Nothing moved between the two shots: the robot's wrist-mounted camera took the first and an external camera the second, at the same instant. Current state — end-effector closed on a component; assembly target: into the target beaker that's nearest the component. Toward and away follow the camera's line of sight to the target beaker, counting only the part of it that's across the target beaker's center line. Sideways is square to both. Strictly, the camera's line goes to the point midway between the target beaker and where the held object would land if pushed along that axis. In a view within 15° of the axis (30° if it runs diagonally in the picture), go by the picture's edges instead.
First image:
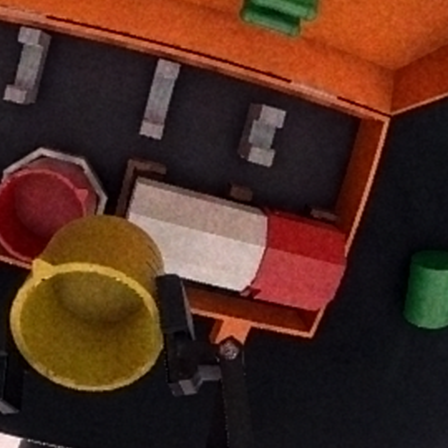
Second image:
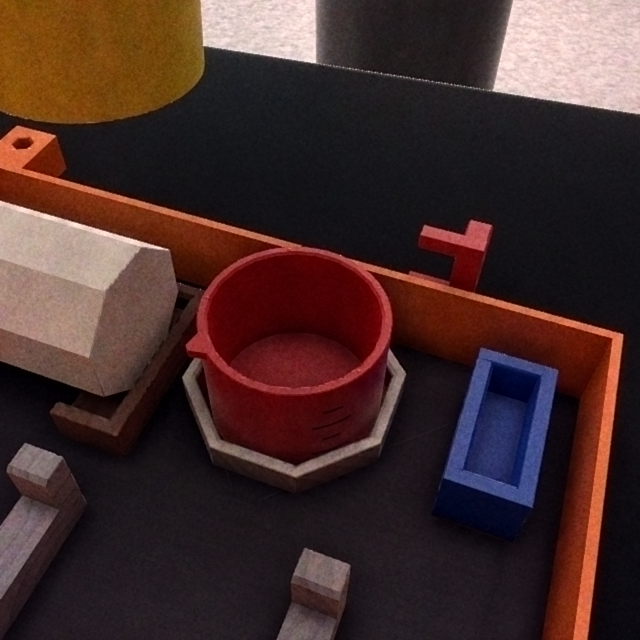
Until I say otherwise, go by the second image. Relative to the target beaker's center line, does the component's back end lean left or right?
Right
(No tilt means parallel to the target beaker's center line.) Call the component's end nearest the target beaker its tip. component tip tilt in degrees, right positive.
-2.9
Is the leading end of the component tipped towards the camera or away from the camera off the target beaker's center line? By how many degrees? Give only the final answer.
3.3° towards
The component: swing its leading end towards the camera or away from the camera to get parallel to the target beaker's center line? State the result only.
Away
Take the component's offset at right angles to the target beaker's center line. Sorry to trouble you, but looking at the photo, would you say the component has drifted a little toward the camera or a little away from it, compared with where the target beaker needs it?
away
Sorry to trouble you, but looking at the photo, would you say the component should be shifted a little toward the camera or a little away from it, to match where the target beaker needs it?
toward
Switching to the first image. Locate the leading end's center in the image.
(103, 272)
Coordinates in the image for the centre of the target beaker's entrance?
(37, 217)
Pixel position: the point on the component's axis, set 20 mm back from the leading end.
(95, 296)
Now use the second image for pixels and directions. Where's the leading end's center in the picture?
(89, 65)
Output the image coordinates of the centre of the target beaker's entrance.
(295, 313)
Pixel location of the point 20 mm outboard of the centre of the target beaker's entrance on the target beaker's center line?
(294, 264)
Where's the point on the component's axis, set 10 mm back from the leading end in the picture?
(80, 18)
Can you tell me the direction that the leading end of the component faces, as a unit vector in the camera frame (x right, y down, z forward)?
[-0.06, 0.70, 0.72]
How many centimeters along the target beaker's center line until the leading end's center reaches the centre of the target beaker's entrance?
7.29 cm
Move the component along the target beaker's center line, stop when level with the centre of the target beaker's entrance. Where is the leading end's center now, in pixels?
(147, 297)
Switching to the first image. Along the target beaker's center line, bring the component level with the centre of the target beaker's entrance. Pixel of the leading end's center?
(115, 221)
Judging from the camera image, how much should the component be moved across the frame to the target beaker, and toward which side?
38.3 mm toward the left
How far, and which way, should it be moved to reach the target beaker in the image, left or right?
38.3 mm left
